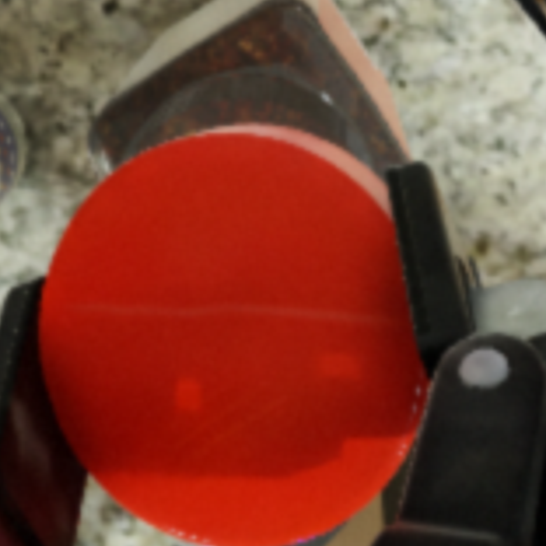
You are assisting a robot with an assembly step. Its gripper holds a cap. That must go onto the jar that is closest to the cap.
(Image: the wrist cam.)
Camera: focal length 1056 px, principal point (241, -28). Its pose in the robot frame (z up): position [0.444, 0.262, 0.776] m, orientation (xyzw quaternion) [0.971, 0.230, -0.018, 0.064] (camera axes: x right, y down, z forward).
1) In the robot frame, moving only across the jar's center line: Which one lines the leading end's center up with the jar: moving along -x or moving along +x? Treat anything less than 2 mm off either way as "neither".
-x
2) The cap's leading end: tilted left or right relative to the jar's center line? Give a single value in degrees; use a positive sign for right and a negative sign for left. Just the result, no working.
+10
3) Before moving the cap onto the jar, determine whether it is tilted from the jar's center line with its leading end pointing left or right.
right
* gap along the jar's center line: 26.7 mm
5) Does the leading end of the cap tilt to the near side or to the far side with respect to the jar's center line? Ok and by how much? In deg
far side, 12°
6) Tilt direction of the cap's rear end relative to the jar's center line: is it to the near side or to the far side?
near side
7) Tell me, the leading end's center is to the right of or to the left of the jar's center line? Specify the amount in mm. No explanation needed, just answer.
right, 3.7 mm
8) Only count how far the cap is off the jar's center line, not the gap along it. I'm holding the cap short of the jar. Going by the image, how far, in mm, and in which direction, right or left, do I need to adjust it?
3.7 mm, left
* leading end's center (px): (255, 305)
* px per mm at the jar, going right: 5.5
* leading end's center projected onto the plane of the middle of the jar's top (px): (263, 241)
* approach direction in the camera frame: [0.06, -0.12, 0.99]
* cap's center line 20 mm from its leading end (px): (226, 334)
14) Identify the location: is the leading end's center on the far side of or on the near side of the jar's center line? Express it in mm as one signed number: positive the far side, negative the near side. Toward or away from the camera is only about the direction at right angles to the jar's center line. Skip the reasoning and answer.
+0.6
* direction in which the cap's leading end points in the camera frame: [0.21, 0.11, 0.97]
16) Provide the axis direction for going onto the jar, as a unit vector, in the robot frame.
[0.00, 0.00, -1.00]
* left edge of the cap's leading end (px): (87, 271)
